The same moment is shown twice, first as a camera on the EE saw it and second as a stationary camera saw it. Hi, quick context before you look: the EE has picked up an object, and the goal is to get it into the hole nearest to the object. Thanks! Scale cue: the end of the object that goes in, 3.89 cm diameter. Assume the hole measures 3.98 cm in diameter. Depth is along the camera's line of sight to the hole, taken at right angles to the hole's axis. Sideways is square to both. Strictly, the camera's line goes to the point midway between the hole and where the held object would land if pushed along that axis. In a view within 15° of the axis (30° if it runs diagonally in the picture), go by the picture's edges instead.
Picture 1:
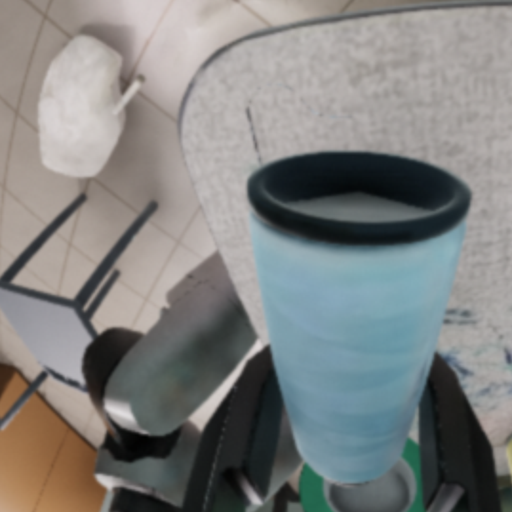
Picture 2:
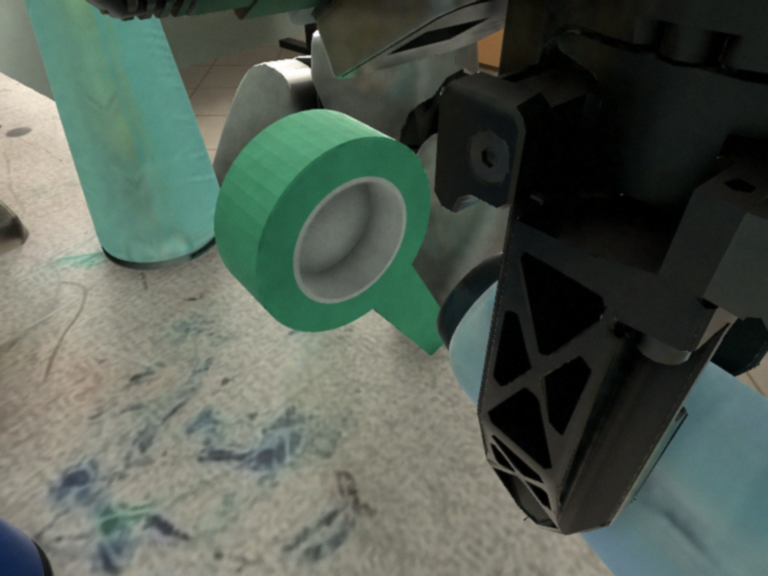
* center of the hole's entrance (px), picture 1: (369, 485)
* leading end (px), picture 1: (349, 456)
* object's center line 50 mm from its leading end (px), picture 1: (351, 366)
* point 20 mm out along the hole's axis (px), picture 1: (370, 469)
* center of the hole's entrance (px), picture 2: (353, 243)
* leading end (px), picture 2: (474, 293)
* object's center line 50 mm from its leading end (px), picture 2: (638, 441)
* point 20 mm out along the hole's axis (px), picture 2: (396, 275)
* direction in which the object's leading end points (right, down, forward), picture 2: [-0.61, -0.62, 0.49]
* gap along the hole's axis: 42 mm
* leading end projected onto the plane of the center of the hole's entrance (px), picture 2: (373, 224)
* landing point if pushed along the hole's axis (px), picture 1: (352, 491)

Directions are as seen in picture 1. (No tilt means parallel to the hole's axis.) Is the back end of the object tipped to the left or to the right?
right

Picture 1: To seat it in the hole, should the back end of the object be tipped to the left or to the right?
left

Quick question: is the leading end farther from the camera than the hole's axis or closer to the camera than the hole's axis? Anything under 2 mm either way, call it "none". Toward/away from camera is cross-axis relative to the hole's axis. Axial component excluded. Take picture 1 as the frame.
closer

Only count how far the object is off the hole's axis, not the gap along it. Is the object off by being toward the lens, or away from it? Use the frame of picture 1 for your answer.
Toward the lens, 3 mm.

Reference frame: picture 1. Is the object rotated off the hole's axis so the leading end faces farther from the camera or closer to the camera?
closer

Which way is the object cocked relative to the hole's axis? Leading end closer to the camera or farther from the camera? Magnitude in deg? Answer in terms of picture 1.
closer, 9°

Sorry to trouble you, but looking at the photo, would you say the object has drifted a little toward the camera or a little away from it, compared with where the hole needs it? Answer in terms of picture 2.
away

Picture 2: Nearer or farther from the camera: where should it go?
nearer
